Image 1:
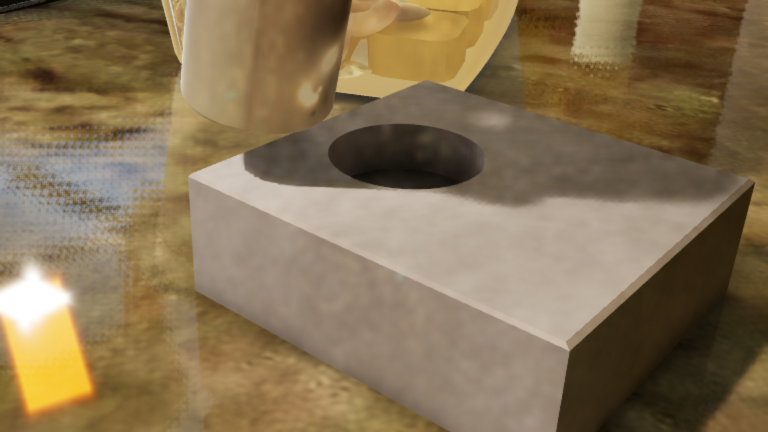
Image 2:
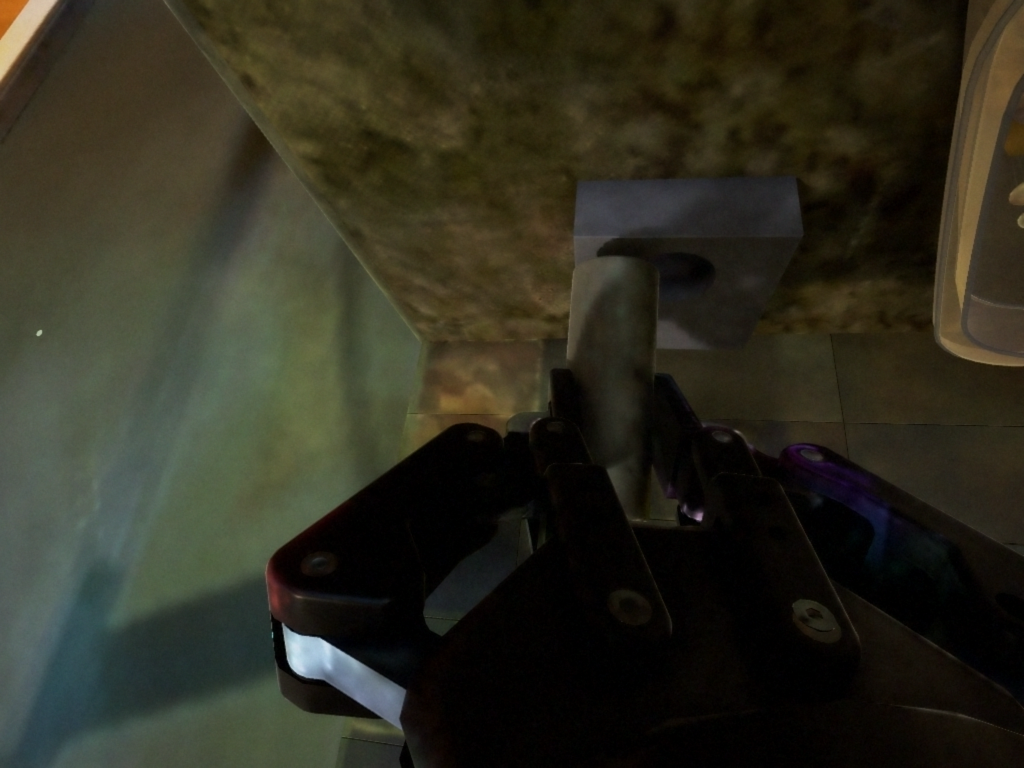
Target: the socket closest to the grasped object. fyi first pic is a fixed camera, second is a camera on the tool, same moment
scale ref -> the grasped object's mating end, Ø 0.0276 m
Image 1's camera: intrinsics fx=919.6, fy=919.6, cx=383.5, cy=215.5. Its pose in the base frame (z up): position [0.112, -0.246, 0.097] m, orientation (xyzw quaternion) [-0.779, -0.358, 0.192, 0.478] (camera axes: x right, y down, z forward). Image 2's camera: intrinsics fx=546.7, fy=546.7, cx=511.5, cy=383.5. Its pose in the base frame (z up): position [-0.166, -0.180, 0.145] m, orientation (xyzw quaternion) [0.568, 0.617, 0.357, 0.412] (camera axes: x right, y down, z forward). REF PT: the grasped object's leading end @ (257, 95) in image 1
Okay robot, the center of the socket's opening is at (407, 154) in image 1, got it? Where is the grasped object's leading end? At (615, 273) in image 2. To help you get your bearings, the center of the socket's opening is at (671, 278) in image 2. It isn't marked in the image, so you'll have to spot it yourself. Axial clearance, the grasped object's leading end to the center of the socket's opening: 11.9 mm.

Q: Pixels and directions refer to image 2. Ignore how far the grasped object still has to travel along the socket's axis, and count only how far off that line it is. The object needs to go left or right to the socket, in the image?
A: Right
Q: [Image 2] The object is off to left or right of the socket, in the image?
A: Left
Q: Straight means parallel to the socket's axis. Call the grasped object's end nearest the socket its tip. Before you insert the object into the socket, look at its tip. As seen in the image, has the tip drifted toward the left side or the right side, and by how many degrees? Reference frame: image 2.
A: The right side, 2 degrees
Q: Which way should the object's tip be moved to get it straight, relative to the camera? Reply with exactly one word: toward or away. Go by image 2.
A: away
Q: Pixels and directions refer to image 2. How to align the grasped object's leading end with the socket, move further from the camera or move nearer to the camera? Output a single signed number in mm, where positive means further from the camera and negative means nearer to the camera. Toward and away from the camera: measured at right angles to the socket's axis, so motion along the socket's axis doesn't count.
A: +21.1
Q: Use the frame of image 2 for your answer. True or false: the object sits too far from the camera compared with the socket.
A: False
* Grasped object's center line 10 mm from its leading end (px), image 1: (263, 45)
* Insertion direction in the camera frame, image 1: [-0.04, 0.88, 0.47]
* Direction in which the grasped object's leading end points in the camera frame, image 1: [-0.19, 0.79, 0.58]
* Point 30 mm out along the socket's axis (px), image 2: (672, 352)
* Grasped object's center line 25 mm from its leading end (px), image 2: (611, 346)
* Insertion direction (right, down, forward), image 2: [0.10, -0.91, 0.40]
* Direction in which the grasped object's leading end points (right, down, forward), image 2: [0.09, -0.97, 0.21]
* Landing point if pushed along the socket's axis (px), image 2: (616, 243)
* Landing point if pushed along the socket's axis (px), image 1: (259, 155)
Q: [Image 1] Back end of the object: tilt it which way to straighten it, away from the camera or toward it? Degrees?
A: Away from the camera, 9°
